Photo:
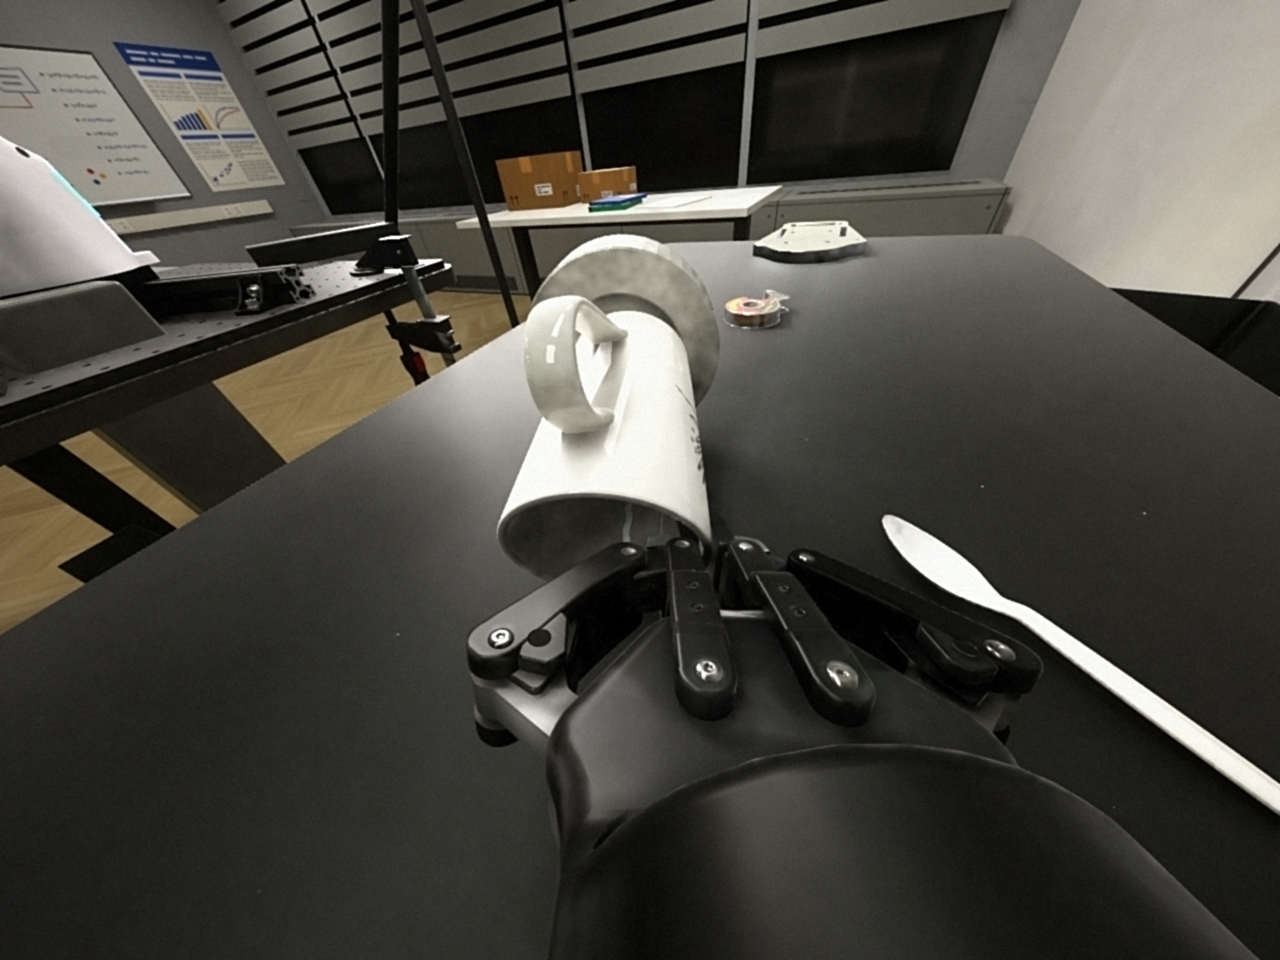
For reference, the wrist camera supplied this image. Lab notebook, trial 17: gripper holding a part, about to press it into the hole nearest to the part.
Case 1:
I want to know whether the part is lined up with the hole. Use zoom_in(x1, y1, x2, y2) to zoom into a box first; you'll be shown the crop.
zoom_in(440, 300, 800, 660)
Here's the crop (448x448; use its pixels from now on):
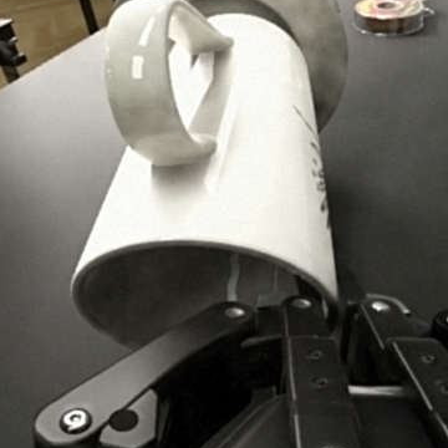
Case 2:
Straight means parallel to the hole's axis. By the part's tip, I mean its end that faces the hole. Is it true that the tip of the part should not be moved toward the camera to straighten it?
Yes
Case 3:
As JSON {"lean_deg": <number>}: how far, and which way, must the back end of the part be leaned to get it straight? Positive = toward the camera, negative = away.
{"lean_deg": 10}
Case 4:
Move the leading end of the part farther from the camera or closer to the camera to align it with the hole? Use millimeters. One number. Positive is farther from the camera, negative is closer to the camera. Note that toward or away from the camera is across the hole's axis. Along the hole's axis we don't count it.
1.6
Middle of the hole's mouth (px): (226, 72)
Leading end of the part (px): (237, 80)
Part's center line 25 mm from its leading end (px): (233, 113)
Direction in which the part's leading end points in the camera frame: [0.07, -0.79, 0.61]
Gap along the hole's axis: 10.0 mm
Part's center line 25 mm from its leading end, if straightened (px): (233, 105)
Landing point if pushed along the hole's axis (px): (238, 72)
